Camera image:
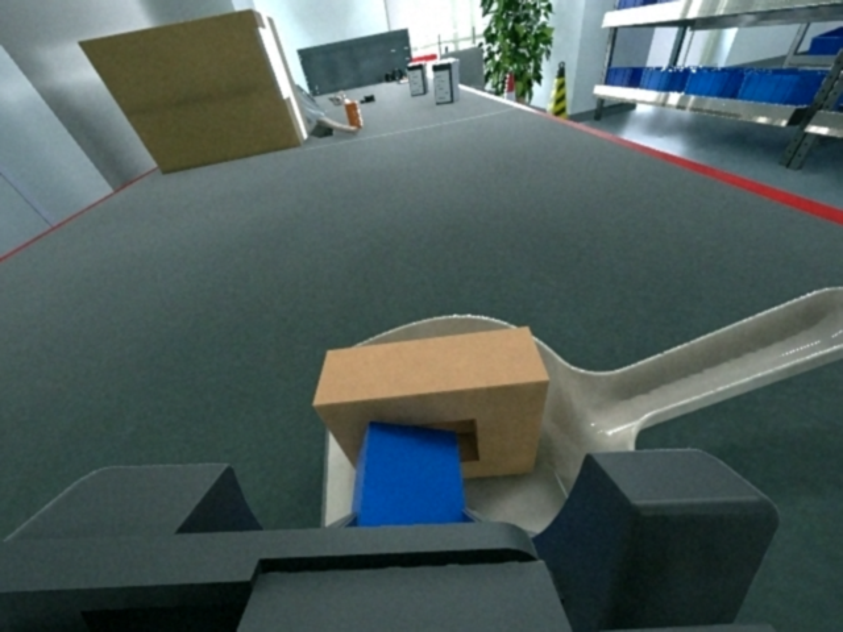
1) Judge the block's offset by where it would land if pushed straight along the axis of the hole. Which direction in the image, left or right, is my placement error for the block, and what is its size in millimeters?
Left, 17.3 mm
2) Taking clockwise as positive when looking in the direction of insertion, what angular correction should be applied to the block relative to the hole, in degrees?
-23.9°
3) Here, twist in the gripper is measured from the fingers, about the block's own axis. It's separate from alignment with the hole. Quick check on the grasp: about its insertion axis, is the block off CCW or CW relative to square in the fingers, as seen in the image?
CW
